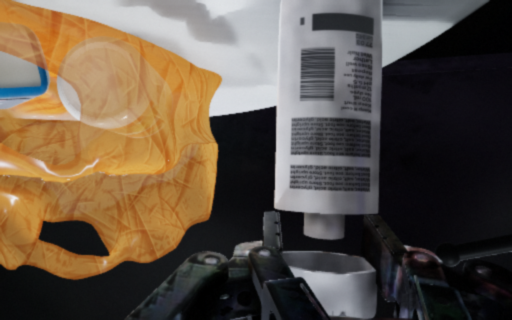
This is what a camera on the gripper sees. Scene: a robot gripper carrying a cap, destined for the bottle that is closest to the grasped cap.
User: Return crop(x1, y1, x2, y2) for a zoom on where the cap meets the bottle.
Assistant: crop(260, 160, 420, 320)
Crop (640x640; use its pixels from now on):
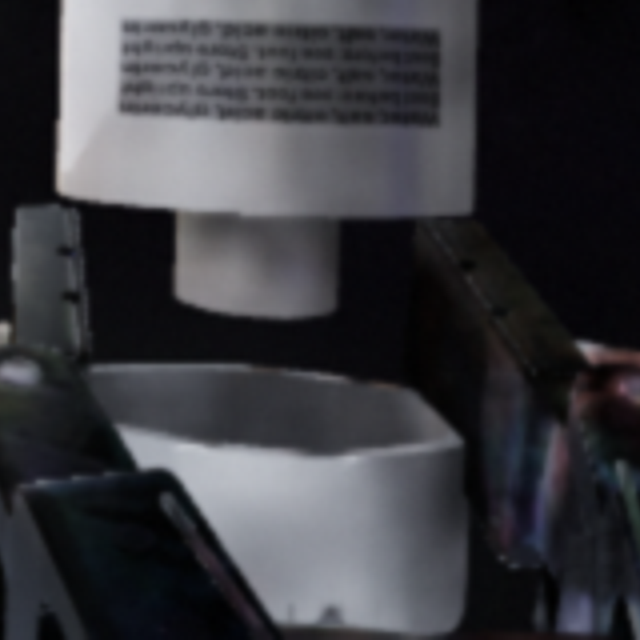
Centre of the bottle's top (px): (255, 301)
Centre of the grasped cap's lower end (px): (255, 403)
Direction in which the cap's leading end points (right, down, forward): [0.05, -1.00, -0.03]
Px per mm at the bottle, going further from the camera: 1.6
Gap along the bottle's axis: 11 mm
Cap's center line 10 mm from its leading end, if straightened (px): (253, 493)
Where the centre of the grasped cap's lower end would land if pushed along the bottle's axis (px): (258, 302)

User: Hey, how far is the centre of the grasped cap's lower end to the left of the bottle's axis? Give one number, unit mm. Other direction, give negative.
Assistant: 0

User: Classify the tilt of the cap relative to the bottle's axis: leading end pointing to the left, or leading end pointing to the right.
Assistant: Right

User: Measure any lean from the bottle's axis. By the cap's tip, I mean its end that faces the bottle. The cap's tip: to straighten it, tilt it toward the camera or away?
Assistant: Away, by 3°.

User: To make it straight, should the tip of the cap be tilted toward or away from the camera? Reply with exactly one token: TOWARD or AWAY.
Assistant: AWAY

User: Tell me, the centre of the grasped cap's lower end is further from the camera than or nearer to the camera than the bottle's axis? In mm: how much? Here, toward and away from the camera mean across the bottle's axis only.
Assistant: Unclear from this view: somewhere between 8 mm nearer and 3 mm further. A closer look or another angle would help.
